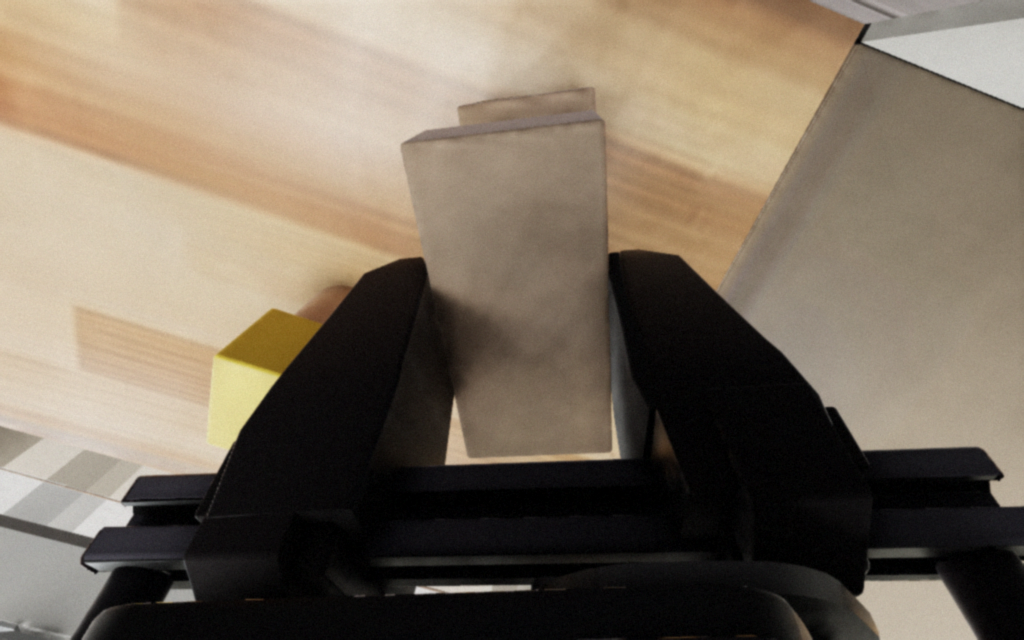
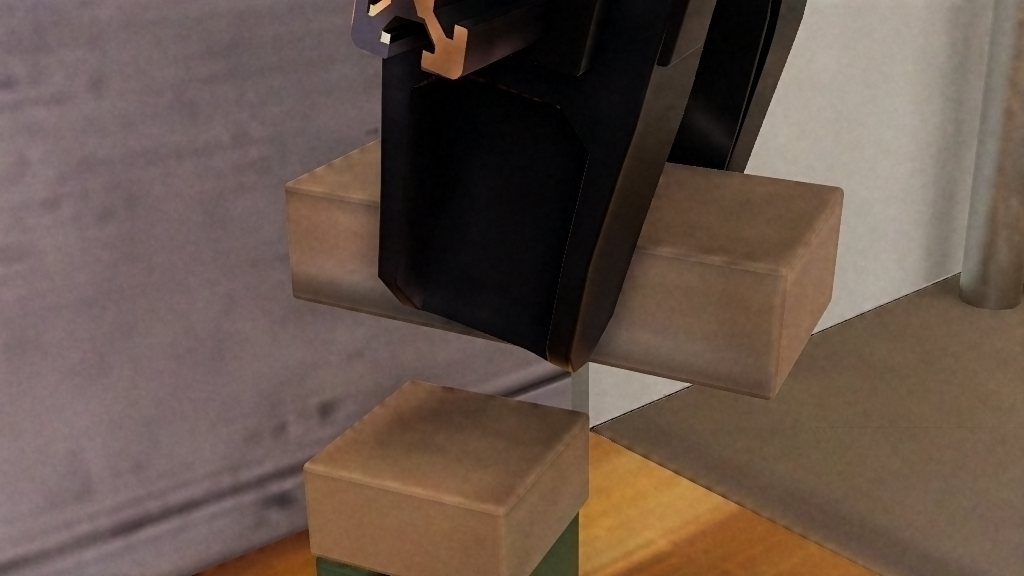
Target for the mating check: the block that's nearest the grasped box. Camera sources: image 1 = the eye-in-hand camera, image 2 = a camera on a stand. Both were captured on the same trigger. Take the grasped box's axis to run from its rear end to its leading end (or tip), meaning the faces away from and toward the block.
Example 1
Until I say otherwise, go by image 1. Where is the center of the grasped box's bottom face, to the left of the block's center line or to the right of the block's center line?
Left
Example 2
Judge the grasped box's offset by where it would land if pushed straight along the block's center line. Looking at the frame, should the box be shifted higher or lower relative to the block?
Higher
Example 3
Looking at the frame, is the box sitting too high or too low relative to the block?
Too low
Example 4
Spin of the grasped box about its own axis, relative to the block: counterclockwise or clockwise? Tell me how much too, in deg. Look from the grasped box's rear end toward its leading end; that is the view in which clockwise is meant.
1° clockwise
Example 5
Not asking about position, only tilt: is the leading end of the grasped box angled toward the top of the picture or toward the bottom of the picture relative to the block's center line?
Up
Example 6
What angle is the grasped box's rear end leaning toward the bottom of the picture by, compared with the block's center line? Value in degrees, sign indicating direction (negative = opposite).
3
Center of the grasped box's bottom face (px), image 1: x=526, y=285
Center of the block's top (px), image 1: x=532, y=170
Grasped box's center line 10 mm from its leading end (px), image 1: x=523, y=309
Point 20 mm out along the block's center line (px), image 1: x=532, y=186
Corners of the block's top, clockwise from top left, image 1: x=454, y=105, x=597, y=85, x=603, y=229, x=477, y=243
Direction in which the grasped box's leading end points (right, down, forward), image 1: [0.07, -0.48, 0.88]
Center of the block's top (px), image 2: x=451, y=436
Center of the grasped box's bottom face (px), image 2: x=561, y=301
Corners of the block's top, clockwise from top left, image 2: x=297, y=464, x=409, y=376, x=593, y=411, x=504, y=512
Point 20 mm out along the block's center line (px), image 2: x=445, y=300
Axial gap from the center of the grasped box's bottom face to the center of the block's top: 24 mm
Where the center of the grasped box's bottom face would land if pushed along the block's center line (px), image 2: x=562, y=472
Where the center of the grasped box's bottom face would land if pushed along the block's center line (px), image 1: x=527, y=248
